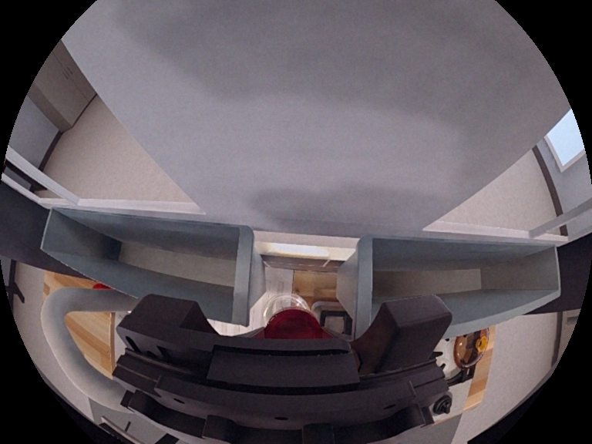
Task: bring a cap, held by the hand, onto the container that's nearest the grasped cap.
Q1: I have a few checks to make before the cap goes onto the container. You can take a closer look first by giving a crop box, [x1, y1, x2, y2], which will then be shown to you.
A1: [240, 270, 360, 390]
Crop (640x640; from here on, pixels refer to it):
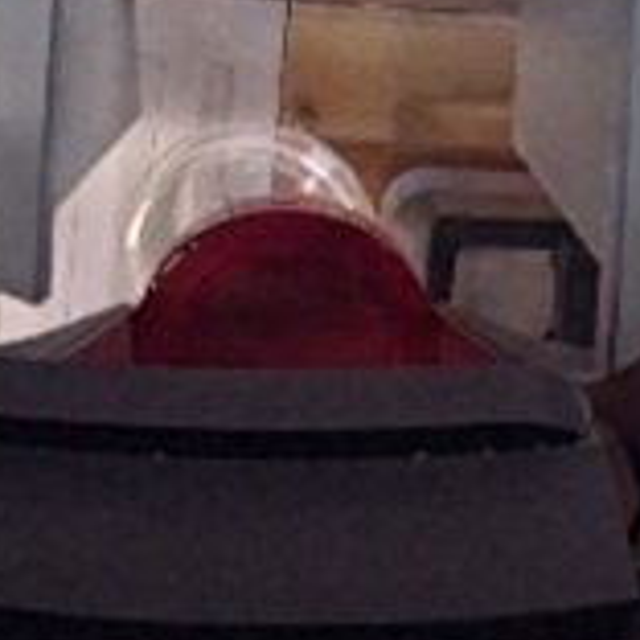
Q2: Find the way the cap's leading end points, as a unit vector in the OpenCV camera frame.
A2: [0.00, 0.29, 0.96]
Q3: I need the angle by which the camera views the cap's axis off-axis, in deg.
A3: 14°
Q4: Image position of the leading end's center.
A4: (285,331)
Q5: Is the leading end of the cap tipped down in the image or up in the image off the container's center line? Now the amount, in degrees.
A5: Up, 3°
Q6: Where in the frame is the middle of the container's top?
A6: (240,260)
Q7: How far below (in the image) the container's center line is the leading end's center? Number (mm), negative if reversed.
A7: 11
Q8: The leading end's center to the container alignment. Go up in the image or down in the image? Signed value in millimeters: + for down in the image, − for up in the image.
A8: -11
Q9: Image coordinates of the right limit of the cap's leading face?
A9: (431,328)
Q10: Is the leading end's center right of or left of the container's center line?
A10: Right
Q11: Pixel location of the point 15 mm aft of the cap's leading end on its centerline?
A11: (284,355)
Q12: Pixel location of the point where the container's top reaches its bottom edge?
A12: (240,372)
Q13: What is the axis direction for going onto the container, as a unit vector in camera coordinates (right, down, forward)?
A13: [0.01, 0.34, 0.94]
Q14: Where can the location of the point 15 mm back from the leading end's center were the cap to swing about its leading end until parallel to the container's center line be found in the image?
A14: (282,350)
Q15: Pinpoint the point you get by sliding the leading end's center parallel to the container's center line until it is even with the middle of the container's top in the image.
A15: (286,326)
